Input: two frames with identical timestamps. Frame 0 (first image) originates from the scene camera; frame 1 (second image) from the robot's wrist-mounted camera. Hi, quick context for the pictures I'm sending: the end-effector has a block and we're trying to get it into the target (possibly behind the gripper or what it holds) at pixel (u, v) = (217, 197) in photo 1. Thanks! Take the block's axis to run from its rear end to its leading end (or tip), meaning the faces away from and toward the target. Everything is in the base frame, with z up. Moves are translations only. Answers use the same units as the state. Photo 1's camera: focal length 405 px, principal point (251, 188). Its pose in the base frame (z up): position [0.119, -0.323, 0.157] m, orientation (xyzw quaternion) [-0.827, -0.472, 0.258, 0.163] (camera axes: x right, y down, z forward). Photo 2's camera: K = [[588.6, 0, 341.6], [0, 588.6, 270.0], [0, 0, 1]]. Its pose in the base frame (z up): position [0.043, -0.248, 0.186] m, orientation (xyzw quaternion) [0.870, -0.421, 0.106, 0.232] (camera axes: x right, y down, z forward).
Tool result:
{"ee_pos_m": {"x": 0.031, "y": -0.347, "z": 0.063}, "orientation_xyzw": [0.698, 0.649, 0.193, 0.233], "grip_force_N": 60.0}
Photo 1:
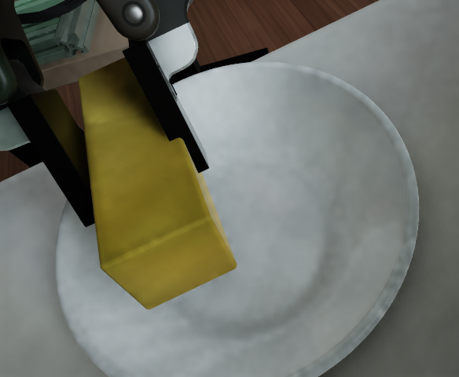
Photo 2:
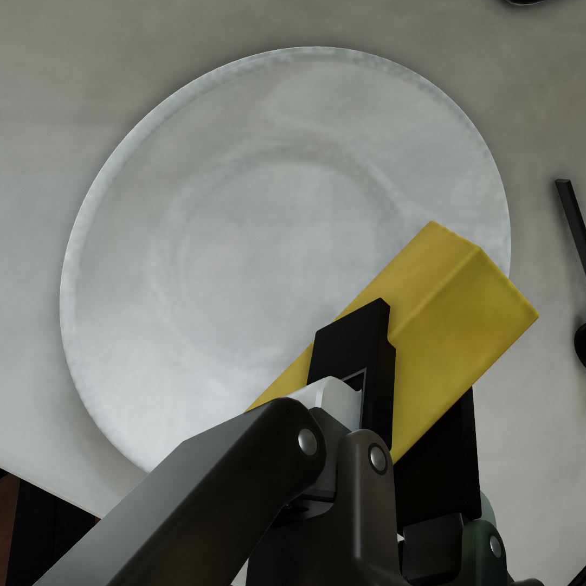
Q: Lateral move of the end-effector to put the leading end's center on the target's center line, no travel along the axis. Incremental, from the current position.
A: {"x": 0.006, "y": 0.014, "z": 0.000}
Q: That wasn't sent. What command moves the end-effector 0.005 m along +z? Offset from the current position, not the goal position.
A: {"x": 0.000, "y": 0.000, "z": 0.005}
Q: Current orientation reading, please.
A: [0.698, 0.649, 0.193, 0.233]
